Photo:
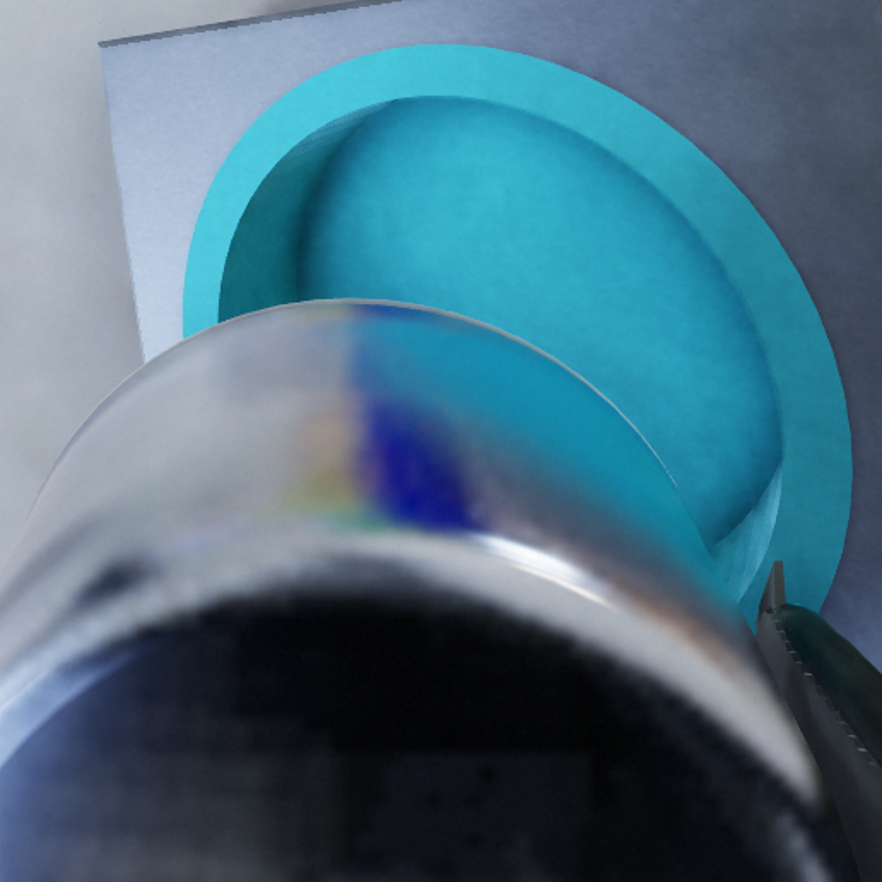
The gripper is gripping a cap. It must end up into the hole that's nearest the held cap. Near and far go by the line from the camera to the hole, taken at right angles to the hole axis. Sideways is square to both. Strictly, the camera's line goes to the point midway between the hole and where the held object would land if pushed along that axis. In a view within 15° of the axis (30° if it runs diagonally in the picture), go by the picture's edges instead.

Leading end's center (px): (357, 628)
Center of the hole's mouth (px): (456, 386)
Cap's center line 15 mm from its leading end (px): (358, 753)
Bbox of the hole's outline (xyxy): [217, 97, 781, 686]
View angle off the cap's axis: 37°
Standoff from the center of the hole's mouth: 27.3 mm
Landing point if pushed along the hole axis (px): (456, 496)
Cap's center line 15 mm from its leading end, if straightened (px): (279, 732)

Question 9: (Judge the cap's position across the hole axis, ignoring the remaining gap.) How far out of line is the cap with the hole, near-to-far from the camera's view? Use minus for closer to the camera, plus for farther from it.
+11.6 mm

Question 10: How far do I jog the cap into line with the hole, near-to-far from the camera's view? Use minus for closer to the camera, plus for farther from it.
-11.6 mm

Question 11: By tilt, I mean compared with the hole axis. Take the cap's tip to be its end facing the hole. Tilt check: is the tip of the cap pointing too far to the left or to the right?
left

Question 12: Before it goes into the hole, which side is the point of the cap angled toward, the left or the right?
It's angled toward the left.
